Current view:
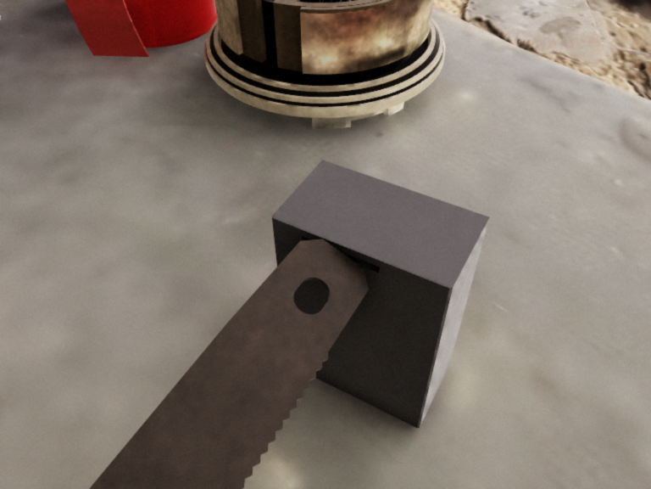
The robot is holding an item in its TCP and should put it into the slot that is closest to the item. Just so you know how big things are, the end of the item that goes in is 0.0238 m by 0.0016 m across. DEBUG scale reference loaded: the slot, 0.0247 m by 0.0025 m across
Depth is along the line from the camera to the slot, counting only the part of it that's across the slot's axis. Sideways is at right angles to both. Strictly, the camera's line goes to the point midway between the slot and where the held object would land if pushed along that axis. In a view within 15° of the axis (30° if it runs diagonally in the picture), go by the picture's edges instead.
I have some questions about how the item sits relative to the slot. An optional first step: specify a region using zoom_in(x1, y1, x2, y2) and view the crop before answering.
zoom_in(130, 139, 480, 489)
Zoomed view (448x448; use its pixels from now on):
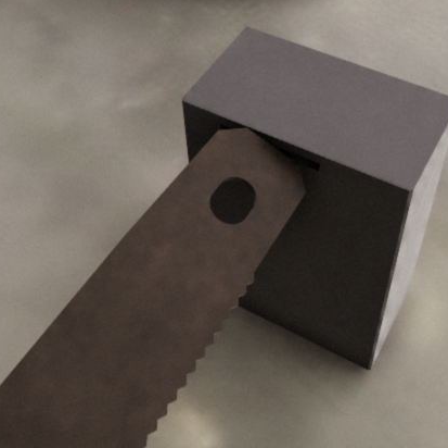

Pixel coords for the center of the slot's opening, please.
[268, 147]

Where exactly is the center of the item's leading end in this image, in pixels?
[271, 148]

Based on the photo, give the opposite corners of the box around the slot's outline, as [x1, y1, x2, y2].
[220, 123, 319, 171]

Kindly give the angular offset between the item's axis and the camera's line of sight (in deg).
53.3°

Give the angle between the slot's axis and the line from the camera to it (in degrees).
53.1°

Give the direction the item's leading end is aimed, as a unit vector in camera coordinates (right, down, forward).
[0.49, -0.63, 0.60]

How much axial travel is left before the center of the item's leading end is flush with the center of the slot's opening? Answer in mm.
0 mm

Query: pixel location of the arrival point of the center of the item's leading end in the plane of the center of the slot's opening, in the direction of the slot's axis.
[272, 147]

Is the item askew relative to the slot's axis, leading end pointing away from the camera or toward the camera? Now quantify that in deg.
Toward, 0.2°

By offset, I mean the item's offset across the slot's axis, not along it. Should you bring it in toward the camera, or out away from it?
Out away from it

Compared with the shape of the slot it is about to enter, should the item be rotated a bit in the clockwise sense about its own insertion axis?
No

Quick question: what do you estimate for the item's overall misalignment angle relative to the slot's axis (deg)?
0.3°
